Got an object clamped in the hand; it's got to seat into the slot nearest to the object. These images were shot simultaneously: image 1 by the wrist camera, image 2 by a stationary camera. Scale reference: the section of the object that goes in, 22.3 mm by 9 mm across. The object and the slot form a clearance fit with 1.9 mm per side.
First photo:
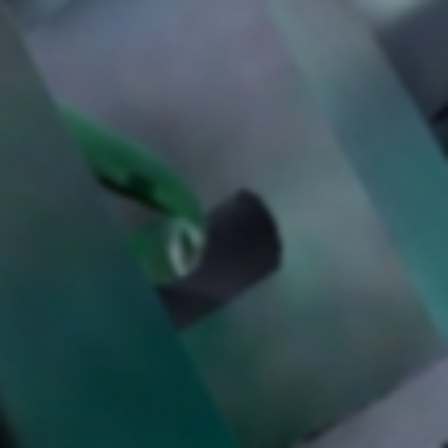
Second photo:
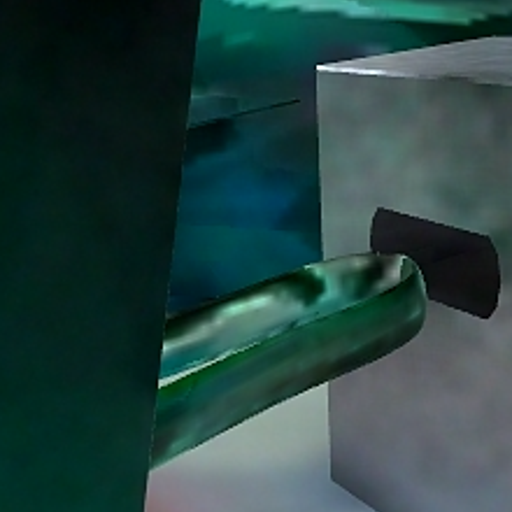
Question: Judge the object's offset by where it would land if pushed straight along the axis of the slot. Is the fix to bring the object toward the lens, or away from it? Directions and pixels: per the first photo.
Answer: Toward the lens, 1 mm.
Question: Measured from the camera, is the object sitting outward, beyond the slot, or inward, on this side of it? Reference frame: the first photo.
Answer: Outward
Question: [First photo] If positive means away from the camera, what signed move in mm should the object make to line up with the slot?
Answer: -1 mm
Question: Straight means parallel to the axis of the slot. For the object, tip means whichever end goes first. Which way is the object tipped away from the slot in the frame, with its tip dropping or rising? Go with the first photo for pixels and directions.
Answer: dropping
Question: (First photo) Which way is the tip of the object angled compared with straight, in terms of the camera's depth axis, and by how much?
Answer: Toward the camera, 2.6°
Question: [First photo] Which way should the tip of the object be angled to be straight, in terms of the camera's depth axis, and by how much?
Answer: Away from the camera, 2.6°
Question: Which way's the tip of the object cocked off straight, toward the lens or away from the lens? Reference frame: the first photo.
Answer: Toward
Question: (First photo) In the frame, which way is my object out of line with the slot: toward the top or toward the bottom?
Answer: top
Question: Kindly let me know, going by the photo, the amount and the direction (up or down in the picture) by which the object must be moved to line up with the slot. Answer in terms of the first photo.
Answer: Down, 2 mm
